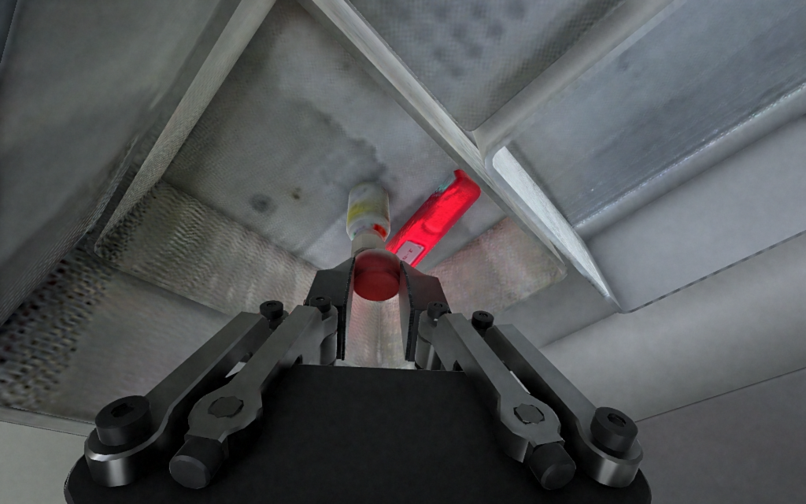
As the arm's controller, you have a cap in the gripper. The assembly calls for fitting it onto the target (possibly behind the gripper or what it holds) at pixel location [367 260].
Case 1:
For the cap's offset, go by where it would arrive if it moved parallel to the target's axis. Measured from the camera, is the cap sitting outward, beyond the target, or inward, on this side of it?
Inward

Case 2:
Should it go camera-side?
No.

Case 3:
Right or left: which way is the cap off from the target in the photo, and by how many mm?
Right, 5 mm

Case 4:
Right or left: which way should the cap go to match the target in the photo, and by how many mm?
Left, 5 mm

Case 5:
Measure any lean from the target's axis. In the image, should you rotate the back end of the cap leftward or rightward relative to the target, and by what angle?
Rightward, 4°

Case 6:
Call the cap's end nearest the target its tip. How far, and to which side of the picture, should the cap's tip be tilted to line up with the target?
4° to the left
